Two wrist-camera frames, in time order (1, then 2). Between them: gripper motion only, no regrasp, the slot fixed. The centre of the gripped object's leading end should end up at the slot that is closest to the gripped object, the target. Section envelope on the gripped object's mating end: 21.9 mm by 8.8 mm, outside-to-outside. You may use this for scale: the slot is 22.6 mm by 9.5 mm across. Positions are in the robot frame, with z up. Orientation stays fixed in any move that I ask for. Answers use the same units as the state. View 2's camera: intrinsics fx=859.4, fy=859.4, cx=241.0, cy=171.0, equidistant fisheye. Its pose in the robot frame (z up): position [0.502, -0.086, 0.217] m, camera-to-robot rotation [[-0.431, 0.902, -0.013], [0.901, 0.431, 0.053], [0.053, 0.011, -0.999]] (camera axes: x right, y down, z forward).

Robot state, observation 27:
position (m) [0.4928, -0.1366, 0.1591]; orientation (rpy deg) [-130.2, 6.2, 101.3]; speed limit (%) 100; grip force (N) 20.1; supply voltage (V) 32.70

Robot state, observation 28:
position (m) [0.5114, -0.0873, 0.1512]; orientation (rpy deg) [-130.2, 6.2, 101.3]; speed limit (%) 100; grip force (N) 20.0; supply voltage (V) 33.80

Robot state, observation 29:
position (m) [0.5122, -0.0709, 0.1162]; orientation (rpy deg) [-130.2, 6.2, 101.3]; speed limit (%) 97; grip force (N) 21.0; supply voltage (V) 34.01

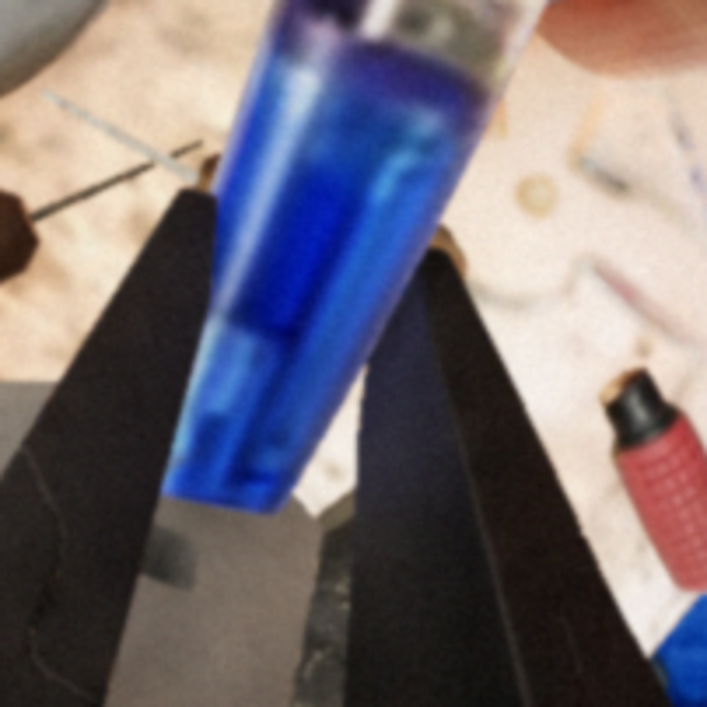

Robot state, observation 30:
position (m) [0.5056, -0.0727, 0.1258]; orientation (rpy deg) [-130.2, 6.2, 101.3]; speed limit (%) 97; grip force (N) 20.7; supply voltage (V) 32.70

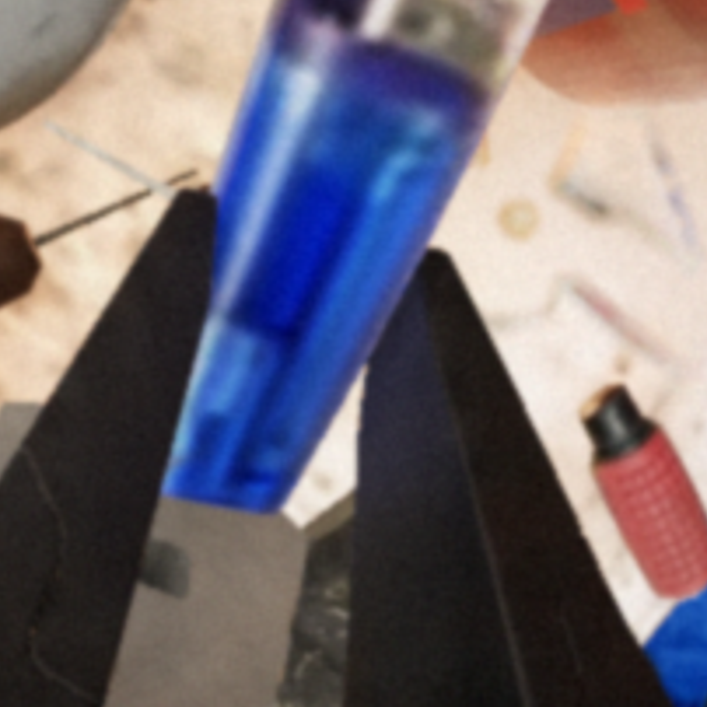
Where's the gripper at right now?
[0.5056, -0.0727, 0.1258]

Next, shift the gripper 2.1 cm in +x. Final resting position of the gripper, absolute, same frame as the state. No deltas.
[0.5266, -0.0727, 0.1258]

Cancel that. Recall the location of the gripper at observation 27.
[0.4928, -0.1366, 0.1591]
